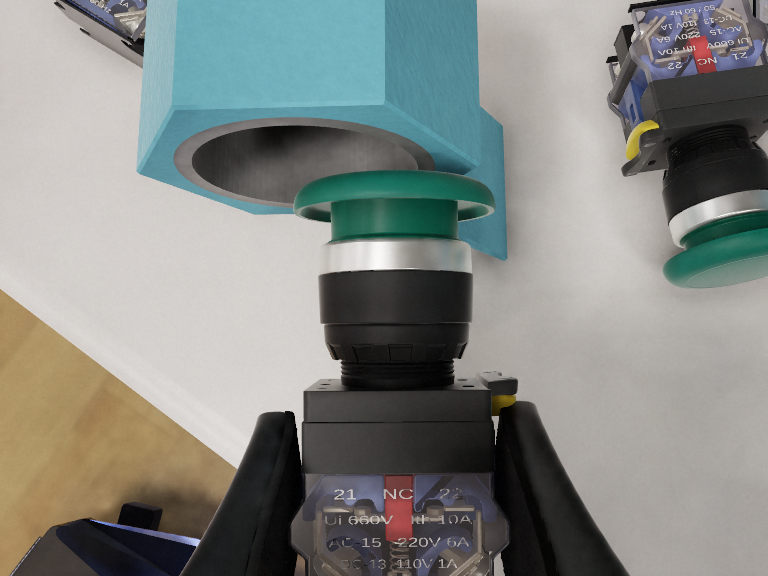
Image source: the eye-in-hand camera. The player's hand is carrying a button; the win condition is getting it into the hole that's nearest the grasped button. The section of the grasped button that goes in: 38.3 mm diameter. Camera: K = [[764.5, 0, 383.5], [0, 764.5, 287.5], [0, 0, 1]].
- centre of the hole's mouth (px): (306, 170)
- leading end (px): (393, 182)
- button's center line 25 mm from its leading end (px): (395, 313)
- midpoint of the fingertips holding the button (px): (397, 438)
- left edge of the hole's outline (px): (193, 168)
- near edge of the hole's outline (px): (299, 125)
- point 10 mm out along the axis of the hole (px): (305, 219)
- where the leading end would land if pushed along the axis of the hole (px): (393, 164)
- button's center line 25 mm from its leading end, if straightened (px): (394, 312)
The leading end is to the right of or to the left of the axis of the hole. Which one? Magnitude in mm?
16.8 mm right
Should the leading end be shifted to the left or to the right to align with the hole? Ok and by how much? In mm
16.8 mm left
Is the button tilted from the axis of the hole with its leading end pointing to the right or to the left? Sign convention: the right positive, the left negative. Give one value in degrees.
-0.9
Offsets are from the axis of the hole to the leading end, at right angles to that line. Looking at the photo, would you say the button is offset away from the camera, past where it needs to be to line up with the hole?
No
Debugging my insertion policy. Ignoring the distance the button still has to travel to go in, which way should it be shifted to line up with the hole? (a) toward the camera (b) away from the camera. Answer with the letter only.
b
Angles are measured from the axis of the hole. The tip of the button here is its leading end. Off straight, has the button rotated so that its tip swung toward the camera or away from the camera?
Toward the camera
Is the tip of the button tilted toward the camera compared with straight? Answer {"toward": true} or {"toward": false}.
{"toward": true}
